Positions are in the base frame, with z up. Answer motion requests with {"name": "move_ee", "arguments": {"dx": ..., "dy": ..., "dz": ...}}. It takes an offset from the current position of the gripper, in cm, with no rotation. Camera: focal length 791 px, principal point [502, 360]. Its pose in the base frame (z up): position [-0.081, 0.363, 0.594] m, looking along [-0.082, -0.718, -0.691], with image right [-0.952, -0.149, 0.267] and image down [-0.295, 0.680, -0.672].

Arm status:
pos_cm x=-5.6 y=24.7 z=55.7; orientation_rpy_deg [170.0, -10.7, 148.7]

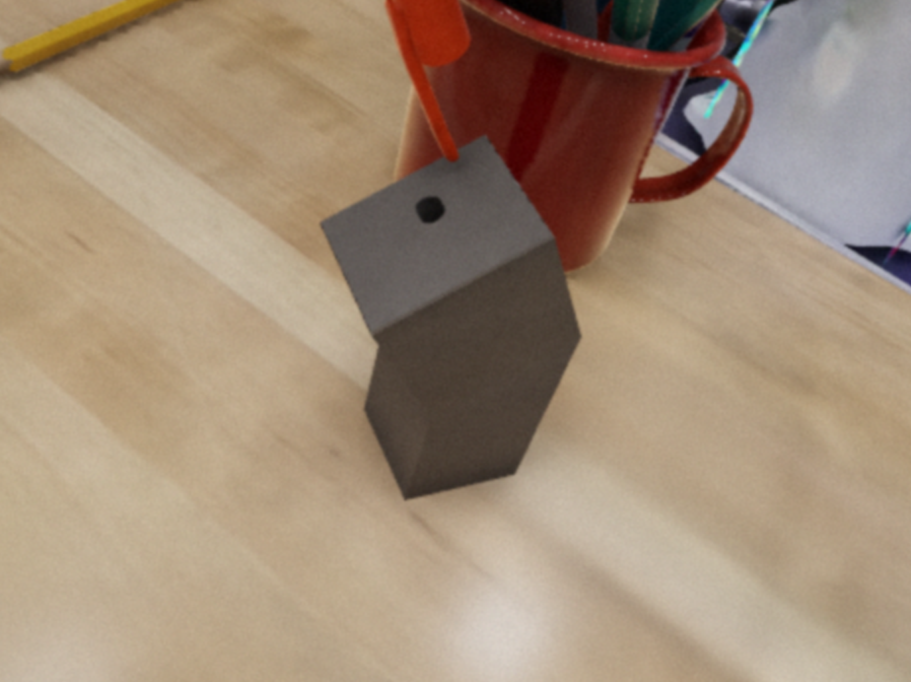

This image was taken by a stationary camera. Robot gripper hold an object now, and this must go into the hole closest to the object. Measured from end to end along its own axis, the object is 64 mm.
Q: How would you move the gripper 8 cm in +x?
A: {"name": "move_ee", "arguments": {"dx": 8.0, "dy": 0.0, "dz": 0.0}}

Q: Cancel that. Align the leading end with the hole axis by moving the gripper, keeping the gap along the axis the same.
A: {"name": "move_ee", "arguments": {"dx": 0.2, "dy": 0.9, "dz": -0.5}}
